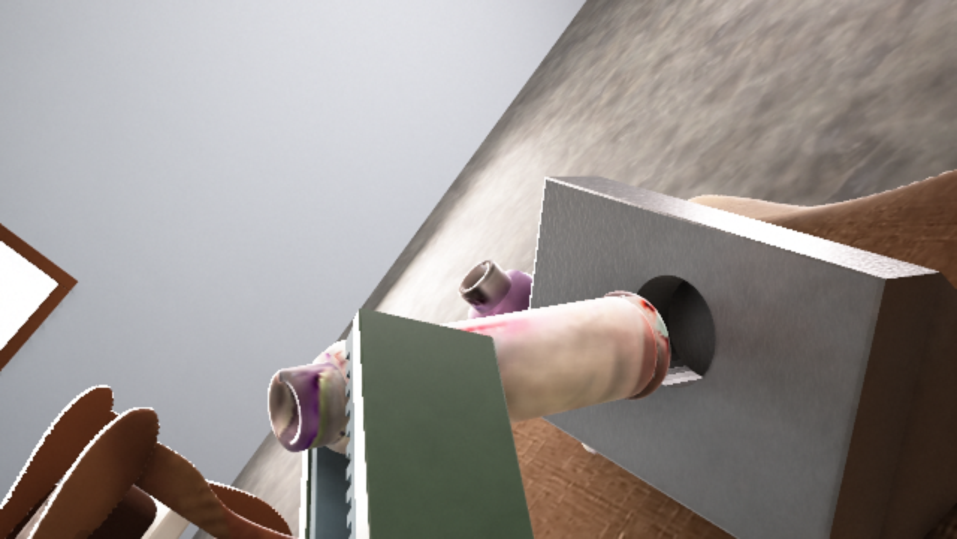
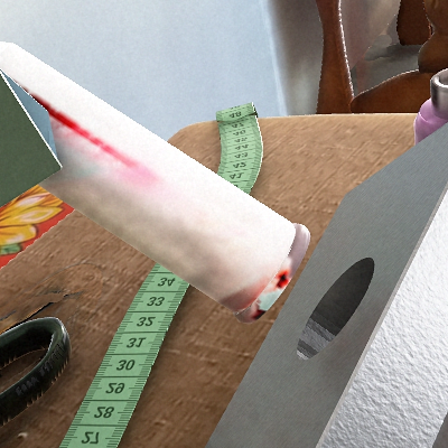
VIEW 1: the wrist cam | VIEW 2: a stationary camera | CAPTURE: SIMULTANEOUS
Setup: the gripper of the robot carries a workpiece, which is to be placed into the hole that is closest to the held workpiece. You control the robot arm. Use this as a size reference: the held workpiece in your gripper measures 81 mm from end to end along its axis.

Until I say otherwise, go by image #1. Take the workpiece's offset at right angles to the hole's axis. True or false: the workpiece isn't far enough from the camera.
True

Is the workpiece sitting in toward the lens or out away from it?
in

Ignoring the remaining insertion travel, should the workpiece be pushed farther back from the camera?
Yes.

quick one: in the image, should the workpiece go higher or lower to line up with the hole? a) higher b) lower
a

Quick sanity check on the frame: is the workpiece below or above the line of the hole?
Below

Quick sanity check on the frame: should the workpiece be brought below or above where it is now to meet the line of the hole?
Above
